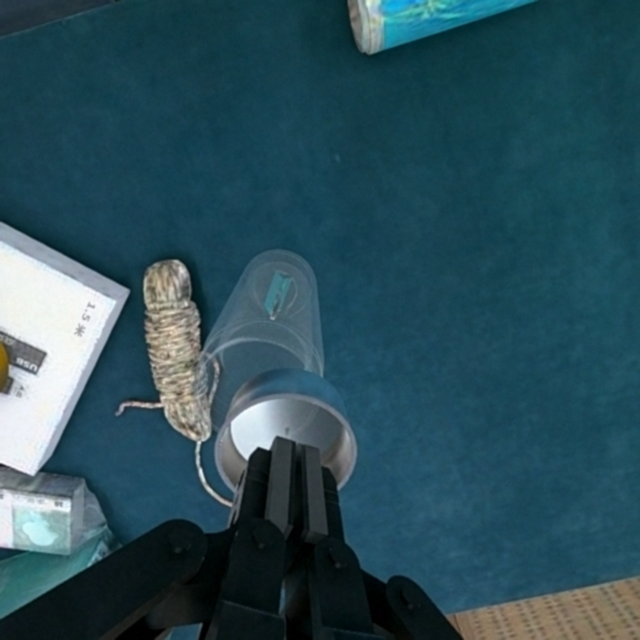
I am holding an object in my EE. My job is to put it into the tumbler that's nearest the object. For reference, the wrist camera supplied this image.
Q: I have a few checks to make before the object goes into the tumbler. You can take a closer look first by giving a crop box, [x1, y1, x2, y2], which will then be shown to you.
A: [80, 250, 400, 570]
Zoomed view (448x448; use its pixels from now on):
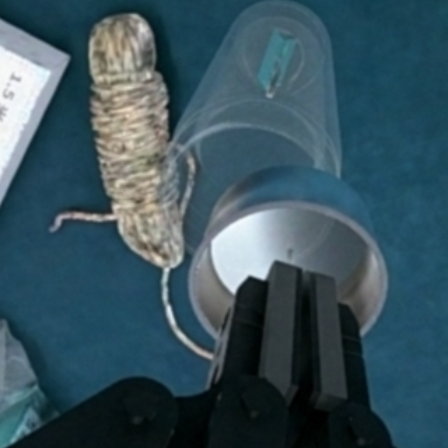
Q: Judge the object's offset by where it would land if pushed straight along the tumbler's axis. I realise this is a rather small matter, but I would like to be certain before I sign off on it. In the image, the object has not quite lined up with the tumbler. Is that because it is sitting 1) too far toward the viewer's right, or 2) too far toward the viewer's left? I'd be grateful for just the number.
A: 1
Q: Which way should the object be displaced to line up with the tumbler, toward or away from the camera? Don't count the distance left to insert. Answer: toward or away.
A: away
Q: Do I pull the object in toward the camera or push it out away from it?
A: Push it out away from the camera, 9 mm.
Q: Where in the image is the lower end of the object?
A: (290, 238)
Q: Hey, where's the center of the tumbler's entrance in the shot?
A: (248, 201)
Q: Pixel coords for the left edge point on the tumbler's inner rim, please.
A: (167, 191)
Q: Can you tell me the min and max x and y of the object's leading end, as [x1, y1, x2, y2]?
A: [207, 164, 372, 304]
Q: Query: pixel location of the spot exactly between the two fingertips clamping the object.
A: (288, 316)
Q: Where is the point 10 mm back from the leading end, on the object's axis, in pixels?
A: (290, 259)
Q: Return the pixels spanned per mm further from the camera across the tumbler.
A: 2.5
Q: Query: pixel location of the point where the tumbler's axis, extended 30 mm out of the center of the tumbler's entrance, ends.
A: (237, 254)
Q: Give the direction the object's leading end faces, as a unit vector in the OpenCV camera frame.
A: [-0.05, -0.36, 0.93]
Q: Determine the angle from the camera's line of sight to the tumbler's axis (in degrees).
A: 31.4
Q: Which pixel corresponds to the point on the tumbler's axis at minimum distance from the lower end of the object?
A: (237, 258)
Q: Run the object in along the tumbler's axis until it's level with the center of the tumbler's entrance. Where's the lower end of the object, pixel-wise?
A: (294, 183)
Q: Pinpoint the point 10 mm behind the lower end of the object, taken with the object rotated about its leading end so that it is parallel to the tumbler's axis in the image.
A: (289, 259)
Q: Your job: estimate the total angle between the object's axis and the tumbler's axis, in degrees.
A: 0.8
